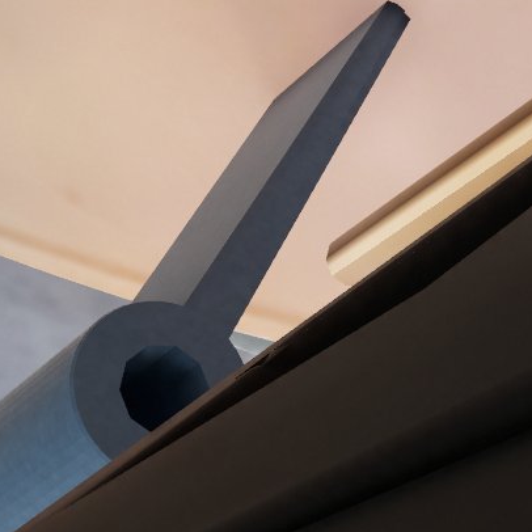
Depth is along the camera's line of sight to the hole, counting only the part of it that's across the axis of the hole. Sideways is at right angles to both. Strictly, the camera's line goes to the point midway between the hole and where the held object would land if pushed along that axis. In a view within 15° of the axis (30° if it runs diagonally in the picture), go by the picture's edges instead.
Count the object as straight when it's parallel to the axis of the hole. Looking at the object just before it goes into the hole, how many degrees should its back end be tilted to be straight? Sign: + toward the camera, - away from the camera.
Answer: -11°

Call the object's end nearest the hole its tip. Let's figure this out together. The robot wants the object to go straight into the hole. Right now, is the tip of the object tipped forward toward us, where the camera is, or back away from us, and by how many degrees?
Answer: Back away from us, 11 degrees.

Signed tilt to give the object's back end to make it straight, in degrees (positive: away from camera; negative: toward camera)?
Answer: +11°

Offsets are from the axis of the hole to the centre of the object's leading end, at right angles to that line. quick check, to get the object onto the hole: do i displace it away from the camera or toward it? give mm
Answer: toward the camera, 8.9 mm

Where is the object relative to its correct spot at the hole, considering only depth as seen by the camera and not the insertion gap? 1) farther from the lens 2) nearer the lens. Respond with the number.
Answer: 1
